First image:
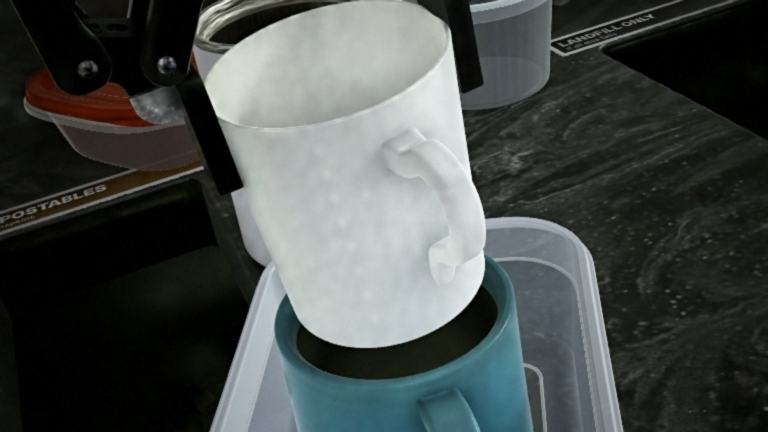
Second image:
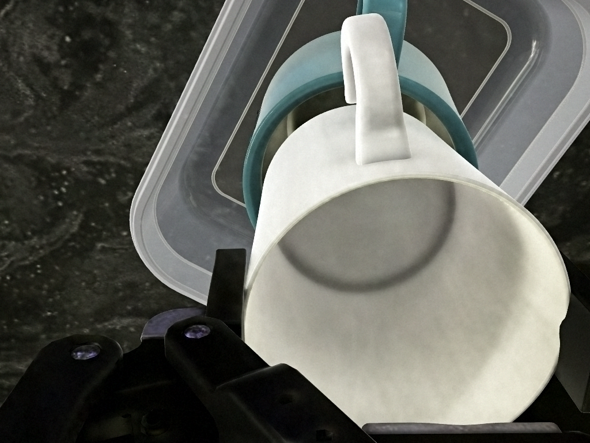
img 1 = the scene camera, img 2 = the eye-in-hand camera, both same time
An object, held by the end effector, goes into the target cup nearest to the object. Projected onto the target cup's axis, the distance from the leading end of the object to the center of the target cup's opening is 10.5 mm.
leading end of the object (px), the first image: [387, 277]
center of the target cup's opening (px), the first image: [392, 303]
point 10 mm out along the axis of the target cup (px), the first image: [388, 279]
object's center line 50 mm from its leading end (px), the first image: [351, 154]
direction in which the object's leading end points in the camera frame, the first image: [0.22, 0.78, 0.58]
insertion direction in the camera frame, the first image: [0.15, 0.84, 0.52]
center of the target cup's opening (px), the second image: [359, 189]
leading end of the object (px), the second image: [359, 201]
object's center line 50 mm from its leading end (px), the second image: [382, 266]
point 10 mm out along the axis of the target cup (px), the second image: [359, 200]
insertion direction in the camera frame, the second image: [0.07, -0.41, 0.91]
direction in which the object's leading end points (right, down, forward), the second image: [-0.03, -0.37, 0.93]
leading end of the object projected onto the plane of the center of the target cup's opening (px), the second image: [359, 189]
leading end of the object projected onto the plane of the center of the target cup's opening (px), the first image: [392, 303]

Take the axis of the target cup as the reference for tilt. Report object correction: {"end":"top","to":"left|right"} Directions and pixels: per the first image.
{"end":"top","to":"right"}

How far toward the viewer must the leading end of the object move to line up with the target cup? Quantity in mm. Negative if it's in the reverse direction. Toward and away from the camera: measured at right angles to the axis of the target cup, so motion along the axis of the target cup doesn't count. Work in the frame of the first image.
0.2

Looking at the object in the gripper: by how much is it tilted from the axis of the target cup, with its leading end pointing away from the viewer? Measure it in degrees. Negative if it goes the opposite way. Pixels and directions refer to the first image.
4

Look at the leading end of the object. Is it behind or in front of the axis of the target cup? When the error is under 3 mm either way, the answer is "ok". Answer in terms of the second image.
ok
